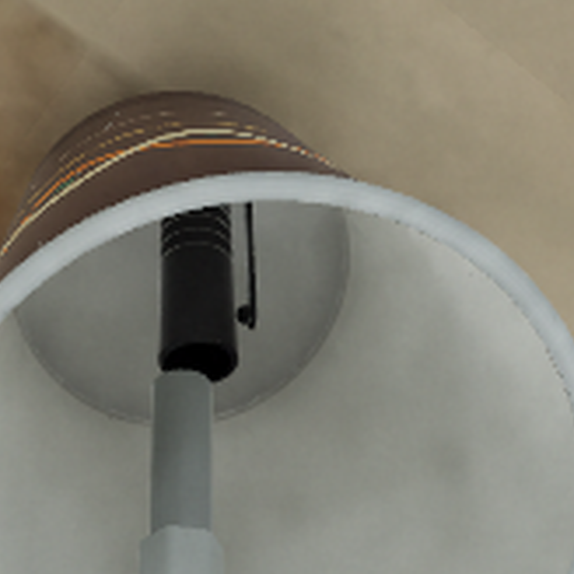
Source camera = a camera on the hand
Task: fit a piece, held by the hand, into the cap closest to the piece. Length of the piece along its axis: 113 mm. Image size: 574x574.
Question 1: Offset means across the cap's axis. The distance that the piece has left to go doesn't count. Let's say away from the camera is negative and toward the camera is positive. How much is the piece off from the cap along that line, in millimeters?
+3 mm
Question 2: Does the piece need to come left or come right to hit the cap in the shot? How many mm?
Right, 3 mm
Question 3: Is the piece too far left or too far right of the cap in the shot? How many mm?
Left, 3 mm
